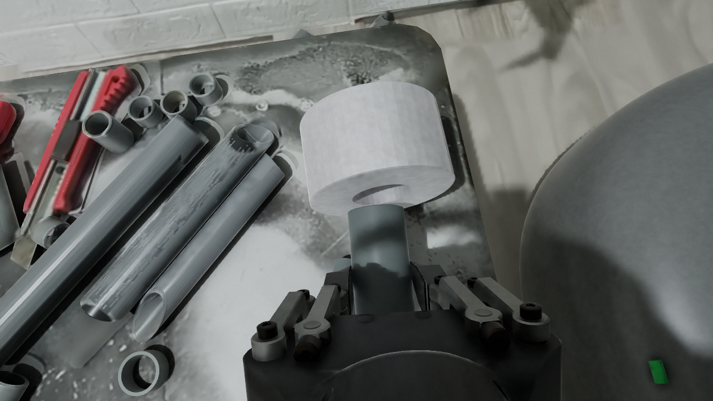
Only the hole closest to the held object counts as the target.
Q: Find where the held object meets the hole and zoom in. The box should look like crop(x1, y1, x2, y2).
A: crop(300, 150, 500, 350)
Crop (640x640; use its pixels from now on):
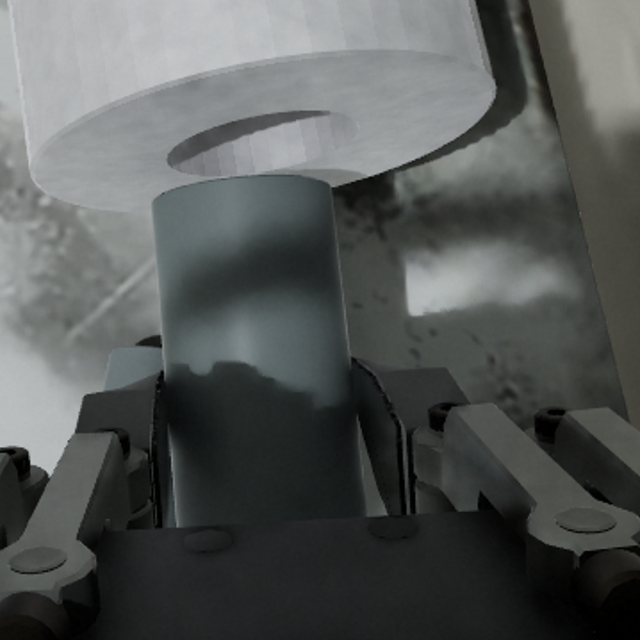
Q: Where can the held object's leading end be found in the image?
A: [240, 195]
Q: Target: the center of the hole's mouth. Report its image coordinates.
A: [263, 145]
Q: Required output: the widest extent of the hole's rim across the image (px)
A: 195
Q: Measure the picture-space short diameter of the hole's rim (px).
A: 56
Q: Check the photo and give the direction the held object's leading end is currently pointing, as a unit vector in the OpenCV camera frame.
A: [-0.08, -0.97, 0.23]
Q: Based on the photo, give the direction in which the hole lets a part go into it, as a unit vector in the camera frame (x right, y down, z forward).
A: [-0.16, -0.95, 0.29]
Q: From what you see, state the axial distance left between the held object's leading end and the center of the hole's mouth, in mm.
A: 7.9
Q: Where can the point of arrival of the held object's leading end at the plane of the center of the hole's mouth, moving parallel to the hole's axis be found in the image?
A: [233, 154]
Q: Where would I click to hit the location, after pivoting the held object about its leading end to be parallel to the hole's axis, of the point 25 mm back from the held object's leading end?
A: [265, 330]
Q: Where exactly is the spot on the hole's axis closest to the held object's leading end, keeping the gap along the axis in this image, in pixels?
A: [270, 186]
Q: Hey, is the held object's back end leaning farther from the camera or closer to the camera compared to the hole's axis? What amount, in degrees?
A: 3° farther
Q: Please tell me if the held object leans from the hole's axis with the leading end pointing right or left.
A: right
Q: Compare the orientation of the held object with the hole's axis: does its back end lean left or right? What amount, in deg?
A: 5° left
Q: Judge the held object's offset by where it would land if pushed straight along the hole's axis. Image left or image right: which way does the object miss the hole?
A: Image left
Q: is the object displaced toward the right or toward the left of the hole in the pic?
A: toward the left
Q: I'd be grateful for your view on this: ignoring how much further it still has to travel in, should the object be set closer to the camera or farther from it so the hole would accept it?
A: closer
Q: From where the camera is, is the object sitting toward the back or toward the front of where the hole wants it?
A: back
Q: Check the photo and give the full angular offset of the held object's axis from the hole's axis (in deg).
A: 6
